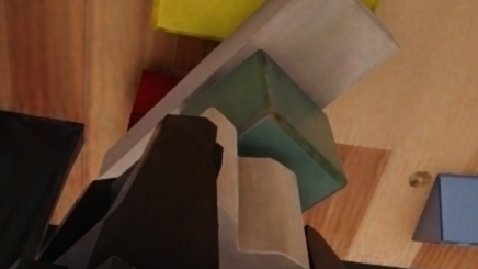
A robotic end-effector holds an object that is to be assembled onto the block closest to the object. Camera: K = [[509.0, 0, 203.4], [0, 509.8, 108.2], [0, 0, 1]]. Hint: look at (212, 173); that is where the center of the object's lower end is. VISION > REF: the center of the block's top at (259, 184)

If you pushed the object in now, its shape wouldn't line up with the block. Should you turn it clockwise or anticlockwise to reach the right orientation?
Turn it clockwise.
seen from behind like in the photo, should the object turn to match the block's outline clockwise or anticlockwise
clockwise
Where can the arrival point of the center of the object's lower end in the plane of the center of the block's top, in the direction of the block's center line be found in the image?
(213, 153)
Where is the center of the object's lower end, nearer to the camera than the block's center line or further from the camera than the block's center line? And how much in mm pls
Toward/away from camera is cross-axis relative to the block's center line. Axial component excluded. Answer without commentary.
nearer, 9.4 mm
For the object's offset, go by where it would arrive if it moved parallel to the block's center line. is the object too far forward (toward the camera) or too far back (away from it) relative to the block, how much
too far forward, 9.4 mm
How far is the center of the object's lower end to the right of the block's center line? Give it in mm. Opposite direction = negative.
-10.1
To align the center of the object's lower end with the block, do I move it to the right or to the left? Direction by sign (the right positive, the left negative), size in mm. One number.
10.1
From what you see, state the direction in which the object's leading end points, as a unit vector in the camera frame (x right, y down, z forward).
[0.05, -0.56, 0.83]
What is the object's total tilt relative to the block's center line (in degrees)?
1°
